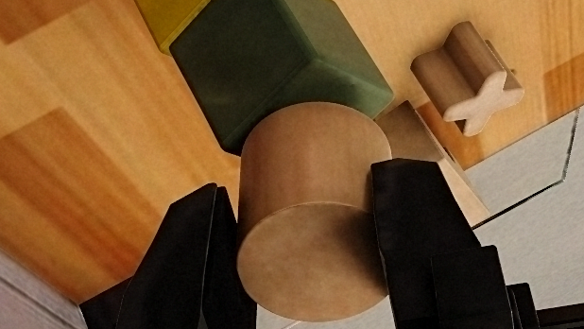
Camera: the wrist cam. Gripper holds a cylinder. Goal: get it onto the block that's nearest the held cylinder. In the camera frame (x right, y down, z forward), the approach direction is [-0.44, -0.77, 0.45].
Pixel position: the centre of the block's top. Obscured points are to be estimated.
(312, 125)

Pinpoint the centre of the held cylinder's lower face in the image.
(316, 162)

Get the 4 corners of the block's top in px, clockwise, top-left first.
(219, 153), (316, 58), (400, 98), (309, 182)

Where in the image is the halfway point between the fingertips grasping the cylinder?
(317, 215)

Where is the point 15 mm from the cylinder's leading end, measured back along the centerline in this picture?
(318, 214)

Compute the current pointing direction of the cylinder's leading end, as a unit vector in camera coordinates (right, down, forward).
[-0.06, -0.66, 0.75]

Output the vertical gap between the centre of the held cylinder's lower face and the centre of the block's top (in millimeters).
8.0

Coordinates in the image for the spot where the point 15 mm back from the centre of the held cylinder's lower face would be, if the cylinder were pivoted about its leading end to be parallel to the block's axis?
(351, 223)

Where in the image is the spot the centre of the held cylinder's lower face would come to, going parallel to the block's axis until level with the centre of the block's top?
(298, 131)

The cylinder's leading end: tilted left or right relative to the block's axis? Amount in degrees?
16.5° right

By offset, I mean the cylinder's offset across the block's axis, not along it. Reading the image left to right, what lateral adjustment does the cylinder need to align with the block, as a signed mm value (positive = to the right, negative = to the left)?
+2.9 mm

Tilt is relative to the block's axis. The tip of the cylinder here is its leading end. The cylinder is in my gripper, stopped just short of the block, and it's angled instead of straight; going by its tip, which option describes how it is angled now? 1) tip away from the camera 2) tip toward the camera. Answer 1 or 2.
1

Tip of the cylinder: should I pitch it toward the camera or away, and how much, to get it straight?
Toward, 23.9°

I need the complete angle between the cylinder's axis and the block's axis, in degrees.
28.8
